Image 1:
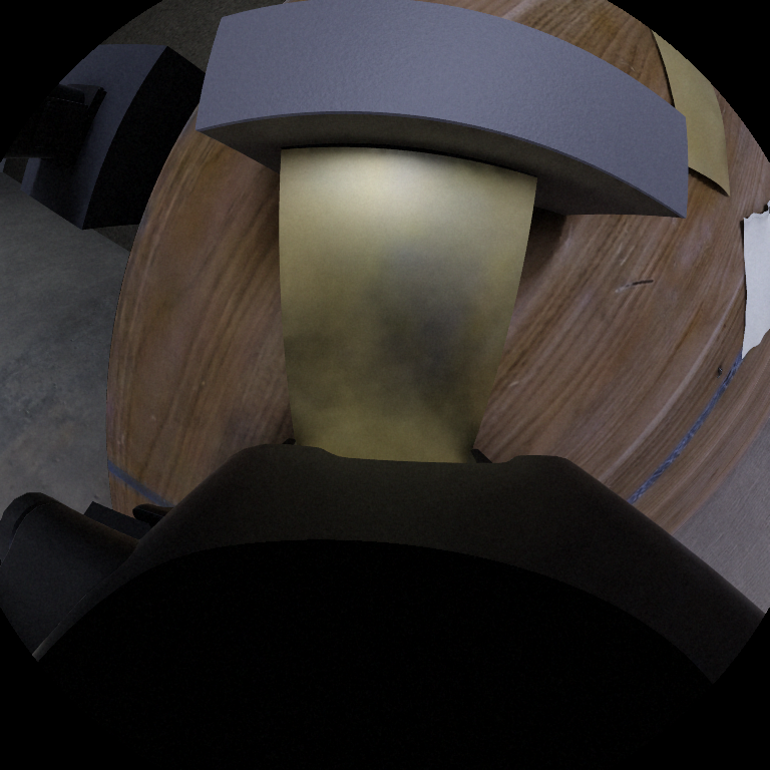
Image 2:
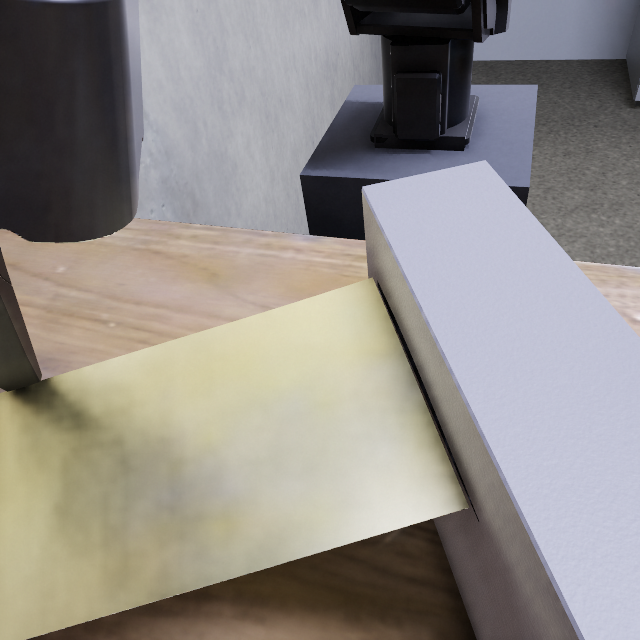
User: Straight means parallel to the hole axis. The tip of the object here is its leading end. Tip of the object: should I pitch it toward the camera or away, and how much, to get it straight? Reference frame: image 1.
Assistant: Away, 5.8°
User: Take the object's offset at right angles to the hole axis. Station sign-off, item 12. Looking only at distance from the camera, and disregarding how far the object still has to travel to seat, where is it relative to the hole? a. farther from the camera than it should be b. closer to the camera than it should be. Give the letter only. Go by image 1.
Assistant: b
